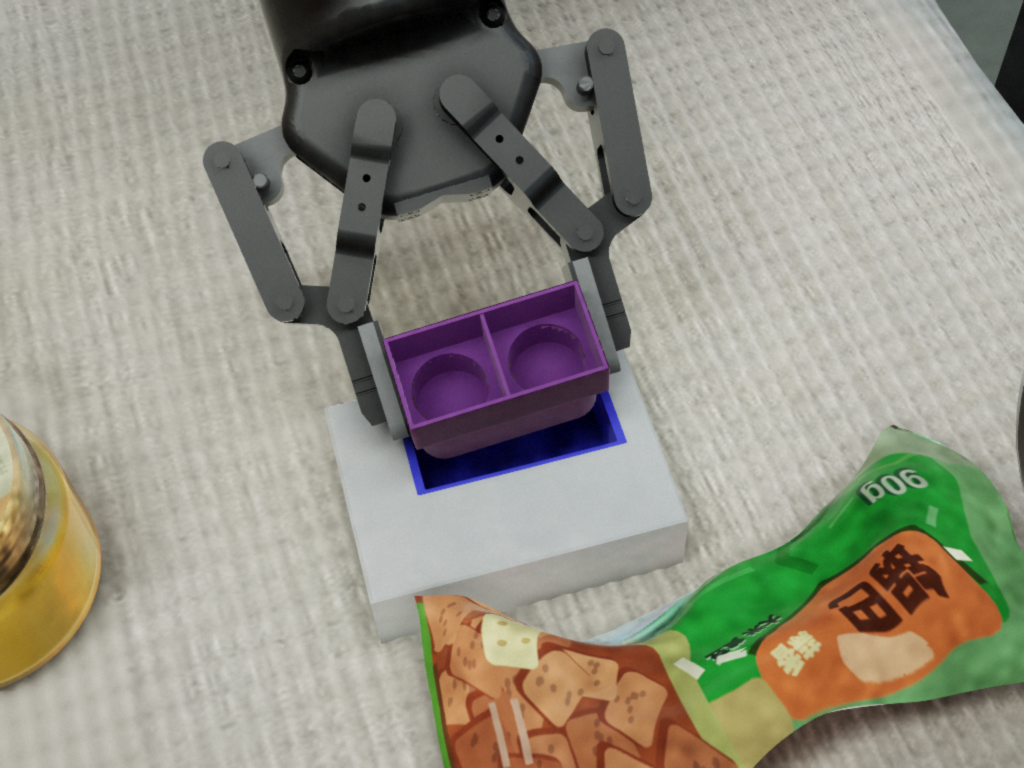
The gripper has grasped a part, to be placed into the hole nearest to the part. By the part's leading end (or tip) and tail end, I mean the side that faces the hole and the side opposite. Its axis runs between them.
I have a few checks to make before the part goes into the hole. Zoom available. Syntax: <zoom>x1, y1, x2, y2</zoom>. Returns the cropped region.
<zoom>350, 200, 790, 640</zoom>
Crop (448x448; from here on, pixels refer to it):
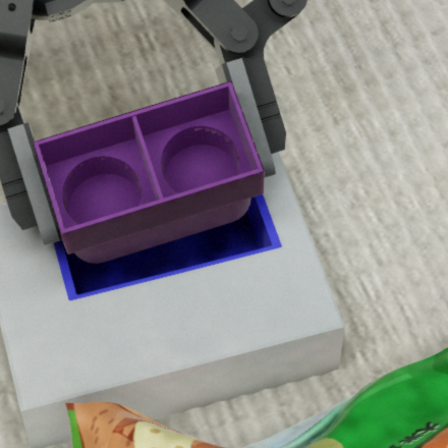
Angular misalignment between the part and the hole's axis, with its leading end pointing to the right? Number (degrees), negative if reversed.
1.8
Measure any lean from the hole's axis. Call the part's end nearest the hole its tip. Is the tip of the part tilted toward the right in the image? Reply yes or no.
yes
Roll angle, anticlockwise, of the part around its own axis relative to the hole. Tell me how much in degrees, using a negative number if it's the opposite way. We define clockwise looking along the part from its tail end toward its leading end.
1.7
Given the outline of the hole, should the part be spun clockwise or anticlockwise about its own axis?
clockwise
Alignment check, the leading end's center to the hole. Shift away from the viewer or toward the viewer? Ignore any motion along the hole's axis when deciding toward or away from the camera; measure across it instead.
toward
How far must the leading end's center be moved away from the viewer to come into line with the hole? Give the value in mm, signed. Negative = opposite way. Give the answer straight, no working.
-6
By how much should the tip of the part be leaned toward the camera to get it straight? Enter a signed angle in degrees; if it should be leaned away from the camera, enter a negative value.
11.4°
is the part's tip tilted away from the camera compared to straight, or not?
yes
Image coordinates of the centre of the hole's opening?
(161, 227)
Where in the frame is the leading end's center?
(155, 202)
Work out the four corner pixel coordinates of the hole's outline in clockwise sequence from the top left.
(53, 210), (242, 163), (272, 245), (76, 295)
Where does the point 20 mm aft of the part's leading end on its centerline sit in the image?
(151, 180)
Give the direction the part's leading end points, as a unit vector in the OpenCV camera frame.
[0.05, 0.36, 0.93]
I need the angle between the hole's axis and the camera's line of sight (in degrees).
31.3
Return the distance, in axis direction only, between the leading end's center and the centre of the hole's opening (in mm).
5
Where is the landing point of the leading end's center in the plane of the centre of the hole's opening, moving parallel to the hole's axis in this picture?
(156, 211)
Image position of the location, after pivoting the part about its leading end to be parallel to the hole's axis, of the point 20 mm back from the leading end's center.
(152, 168)
